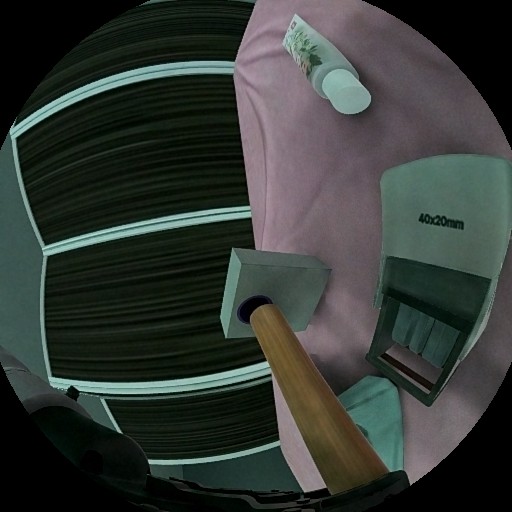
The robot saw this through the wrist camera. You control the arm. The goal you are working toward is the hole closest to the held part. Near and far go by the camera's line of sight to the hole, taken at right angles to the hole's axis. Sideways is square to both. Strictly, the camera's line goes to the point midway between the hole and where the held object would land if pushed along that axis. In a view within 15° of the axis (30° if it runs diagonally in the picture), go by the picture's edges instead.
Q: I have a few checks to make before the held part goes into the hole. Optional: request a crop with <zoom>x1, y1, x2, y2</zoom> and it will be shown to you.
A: <zoom>170, 280, 320, 430</zoom>
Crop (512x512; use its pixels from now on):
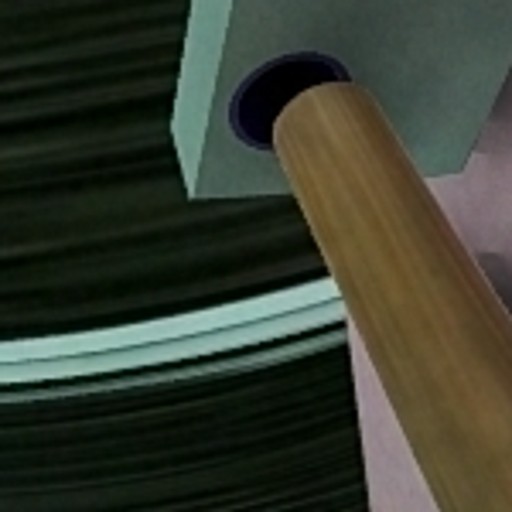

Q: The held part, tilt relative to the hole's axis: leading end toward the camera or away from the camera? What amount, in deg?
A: away, 1°

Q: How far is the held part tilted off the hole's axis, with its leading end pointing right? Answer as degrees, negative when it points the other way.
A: 1

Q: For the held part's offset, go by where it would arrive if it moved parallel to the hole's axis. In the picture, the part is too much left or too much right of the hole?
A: Too much right

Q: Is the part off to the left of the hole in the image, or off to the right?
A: It's off to the right.

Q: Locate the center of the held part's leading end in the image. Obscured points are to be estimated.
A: [324, 121]

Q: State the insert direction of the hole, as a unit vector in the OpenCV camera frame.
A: [-0.31, -0.41, 0.86]

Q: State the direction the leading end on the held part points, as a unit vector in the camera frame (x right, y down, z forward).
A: [-0.29, -0.40, 0.87]

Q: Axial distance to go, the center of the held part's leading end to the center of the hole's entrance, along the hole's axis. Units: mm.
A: 8 mm

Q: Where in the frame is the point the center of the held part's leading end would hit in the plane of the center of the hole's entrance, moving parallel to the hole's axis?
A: [312, 100]
